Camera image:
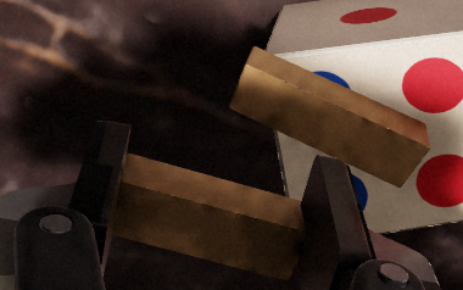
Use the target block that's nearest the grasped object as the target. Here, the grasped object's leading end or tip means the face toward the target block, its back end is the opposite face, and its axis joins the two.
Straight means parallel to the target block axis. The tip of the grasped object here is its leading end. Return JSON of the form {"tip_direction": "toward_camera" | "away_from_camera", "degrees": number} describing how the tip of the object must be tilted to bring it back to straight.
{"tip_direction": "toward_camera", "degrees": 3.8}

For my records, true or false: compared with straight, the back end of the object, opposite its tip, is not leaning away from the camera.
True

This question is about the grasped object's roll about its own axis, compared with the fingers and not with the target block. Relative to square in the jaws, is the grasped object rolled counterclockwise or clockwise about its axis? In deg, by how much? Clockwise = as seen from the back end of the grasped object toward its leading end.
6.9 degrees clockwise

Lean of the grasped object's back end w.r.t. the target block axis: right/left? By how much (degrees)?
10.2 degrees right

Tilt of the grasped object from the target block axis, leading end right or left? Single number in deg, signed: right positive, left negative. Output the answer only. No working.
-10.2

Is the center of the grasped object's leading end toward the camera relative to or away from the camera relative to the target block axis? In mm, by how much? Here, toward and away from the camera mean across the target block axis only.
17.6 mm away

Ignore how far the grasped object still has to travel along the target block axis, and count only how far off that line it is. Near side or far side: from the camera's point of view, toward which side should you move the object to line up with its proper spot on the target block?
Near side

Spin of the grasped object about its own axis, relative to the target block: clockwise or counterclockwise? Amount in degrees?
4.1 degrees counterclockwise

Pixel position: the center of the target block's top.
(328, 128)

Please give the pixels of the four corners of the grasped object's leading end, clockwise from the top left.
(125, 150), (305, 201), (285, 248), (110, 200)

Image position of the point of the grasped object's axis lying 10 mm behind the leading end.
(208, 222)

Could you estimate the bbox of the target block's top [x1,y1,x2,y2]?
[231, 69, 428, 185]

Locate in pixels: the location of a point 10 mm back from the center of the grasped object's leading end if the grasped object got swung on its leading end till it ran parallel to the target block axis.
(200, 223)

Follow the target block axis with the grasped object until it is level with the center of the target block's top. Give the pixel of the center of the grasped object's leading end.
(220, 170)
